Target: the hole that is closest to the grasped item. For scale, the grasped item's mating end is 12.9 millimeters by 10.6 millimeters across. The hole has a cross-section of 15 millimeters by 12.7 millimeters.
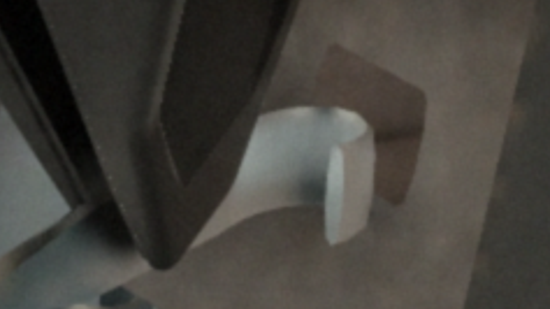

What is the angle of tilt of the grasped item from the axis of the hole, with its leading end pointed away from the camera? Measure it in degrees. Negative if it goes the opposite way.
7.3
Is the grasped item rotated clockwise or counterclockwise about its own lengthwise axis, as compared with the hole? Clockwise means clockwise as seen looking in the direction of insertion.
Counterclockwise
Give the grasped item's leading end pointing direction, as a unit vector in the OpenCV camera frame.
[0.57, -0.29, 0.77]
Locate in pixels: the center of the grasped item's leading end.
(349, 157)
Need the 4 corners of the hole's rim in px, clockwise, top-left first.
(325, 37), (432, 95), (405, 211), (301, 152)
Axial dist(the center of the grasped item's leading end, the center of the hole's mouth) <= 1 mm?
Yes
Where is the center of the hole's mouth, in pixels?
(365, 124)
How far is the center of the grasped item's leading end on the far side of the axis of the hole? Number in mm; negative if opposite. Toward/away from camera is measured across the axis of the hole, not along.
2.5
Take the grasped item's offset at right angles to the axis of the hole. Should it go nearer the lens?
Yes
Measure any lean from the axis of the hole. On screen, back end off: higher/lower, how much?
Lower, 8.6°
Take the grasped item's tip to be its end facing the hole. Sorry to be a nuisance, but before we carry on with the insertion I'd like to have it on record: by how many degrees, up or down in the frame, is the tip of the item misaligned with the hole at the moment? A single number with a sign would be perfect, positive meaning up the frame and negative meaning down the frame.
+8.6°
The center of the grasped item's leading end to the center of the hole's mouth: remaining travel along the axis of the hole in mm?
0.6 mm
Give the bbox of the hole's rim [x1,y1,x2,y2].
[301, 37, 432, 211]
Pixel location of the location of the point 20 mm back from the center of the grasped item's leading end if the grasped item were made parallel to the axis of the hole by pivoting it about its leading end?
(208, 186)
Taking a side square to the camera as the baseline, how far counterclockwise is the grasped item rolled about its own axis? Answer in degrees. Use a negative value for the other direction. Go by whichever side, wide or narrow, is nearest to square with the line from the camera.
-35.8
